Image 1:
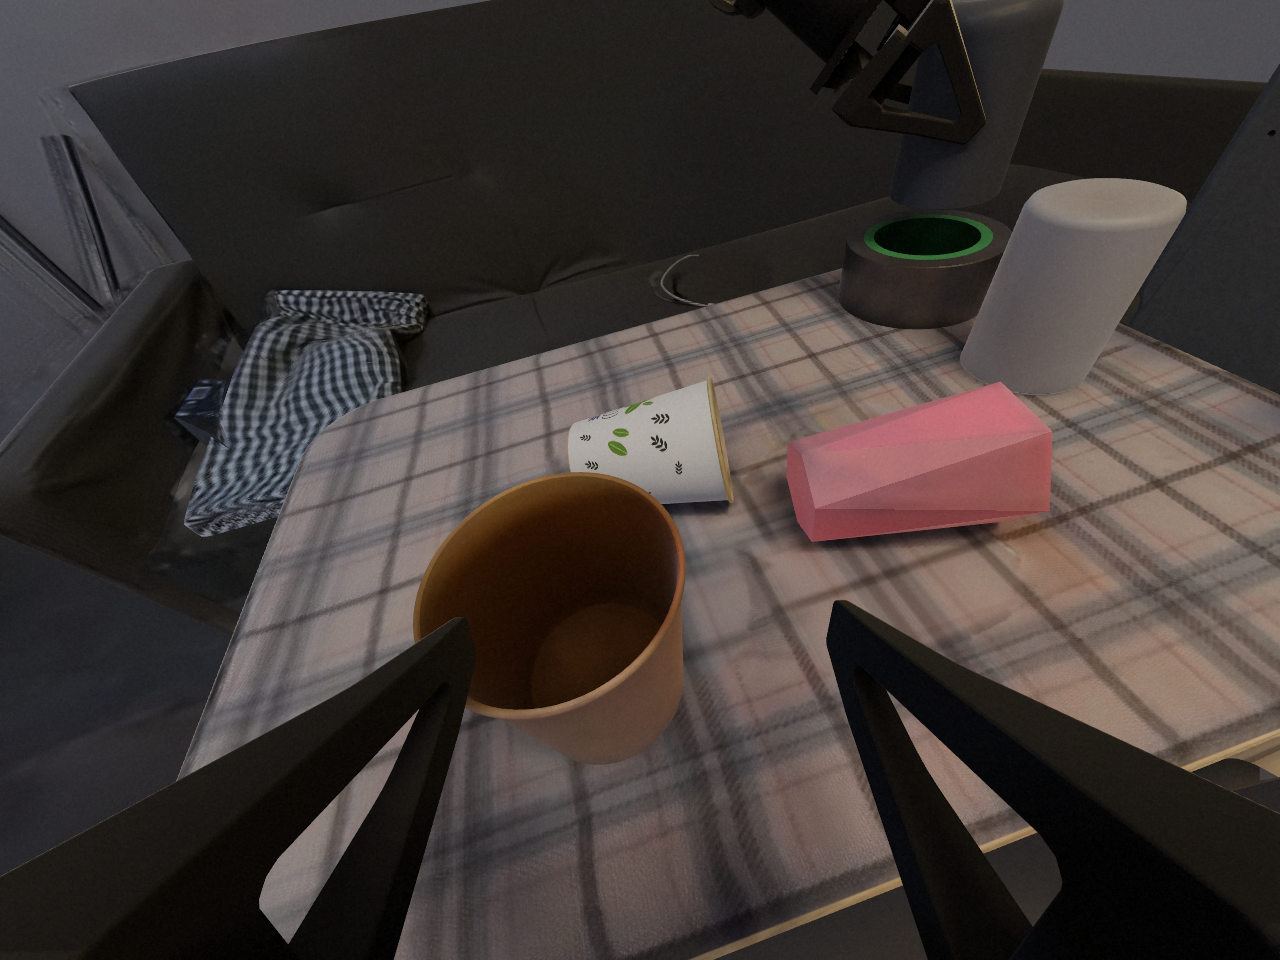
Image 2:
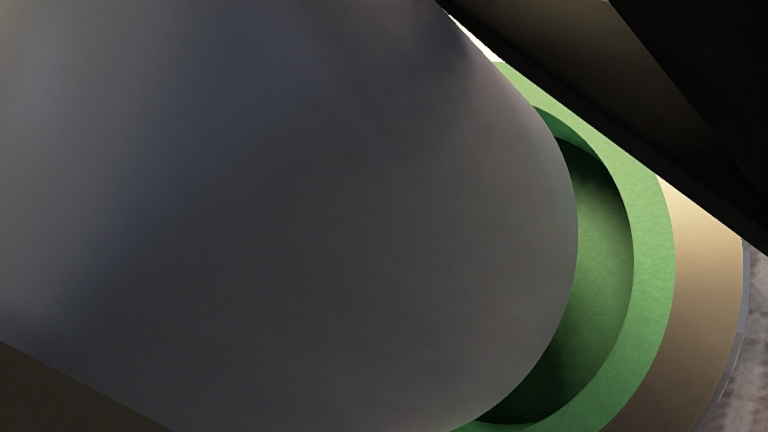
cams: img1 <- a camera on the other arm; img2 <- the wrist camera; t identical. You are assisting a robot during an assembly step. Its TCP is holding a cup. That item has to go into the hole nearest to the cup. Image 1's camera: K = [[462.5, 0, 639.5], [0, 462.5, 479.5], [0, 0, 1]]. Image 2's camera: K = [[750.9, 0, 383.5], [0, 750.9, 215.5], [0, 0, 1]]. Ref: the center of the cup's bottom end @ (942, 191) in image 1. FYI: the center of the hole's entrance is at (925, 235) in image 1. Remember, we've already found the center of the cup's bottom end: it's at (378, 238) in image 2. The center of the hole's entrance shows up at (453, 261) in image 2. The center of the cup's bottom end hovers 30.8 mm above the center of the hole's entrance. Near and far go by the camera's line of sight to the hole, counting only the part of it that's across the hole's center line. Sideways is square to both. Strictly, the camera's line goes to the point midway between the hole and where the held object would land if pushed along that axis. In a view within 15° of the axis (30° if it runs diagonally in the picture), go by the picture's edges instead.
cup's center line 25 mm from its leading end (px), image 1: (953, 152)
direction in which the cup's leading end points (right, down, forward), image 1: [0.16, 0.67, 0.73]
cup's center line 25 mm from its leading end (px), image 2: (309, 217)
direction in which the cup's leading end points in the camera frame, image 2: [0.42, 0.16, 0.89]
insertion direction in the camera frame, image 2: [0.43, 0.15, 0.89]
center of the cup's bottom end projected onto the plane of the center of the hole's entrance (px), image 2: (440, 255)
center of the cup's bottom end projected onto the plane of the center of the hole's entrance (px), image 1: (930, 234)
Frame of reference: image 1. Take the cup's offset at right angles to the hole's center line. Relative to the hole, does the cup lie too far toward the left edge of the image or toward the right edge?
It lies too far toward the right edge.
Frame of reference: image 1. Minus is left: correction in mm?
-3 mm
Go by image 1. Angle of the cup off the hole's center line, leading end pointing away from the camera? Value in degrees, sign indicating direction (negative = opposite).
1
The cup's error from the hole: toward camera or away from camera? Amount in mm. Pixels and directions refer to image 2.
Away from camera, 3 mm.
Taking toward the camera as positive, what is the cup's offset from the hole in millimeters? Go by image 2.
-3 mm
